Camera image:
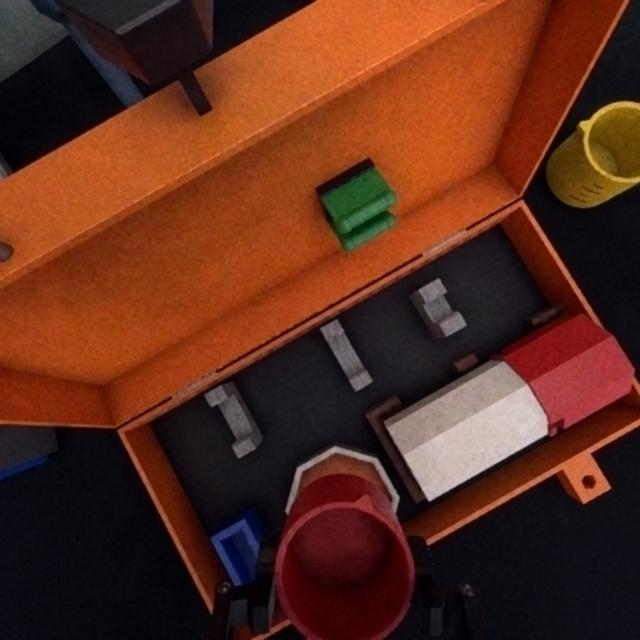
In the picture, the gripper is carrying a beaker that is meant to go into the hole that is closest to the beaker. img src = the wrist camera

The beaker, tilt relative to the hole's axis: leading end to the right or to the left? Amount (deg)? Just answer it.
left, 1°
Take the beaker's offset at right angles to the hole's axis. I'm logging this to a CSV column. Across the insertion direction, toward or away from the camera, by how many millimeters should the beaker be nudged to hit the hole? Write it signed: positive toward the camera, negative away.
-6.2
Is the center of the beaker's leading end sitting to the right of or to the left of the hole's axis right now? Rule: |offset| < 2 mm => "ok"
ok
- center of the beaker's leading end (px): [341, 530]
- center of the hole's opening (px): [342, 504]
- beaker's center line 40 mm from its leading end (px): [344, 572]
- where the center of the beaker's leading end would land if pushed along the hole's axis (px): [340, 494]
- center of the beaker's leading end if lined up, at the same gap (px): [343, 543]
